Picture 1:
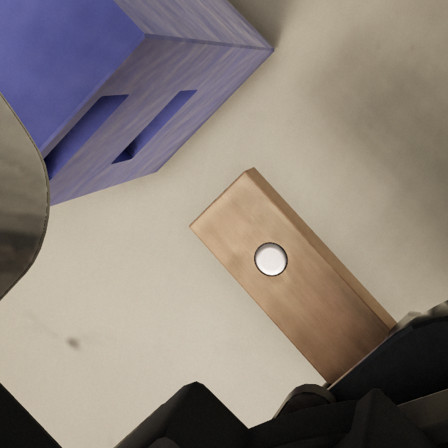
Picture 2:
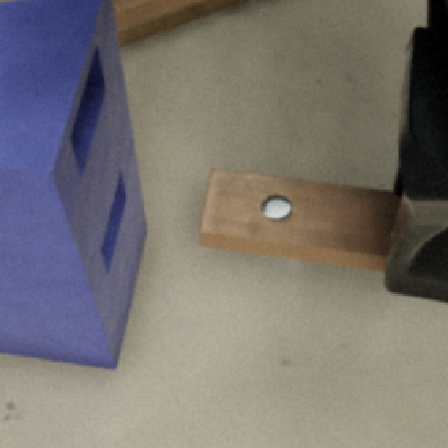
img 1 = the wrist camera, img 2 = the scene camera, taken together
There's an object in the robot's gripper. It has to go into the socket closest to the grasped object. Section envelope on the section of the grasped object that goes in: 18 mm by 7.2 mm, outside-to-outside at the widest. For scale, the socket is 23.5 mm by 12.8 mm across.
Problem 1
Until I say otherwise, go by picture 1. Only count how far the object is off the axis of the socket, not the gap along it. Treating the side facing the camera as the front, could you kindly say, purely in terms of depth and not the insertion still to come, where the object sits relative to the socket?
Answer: In front of it
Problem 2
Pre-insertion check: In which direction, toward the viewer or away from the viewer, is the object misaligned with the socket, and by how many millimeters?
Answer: Toward the viewer, 8 mm
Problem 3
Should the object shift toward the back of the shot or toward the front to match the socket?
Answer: Toward the back
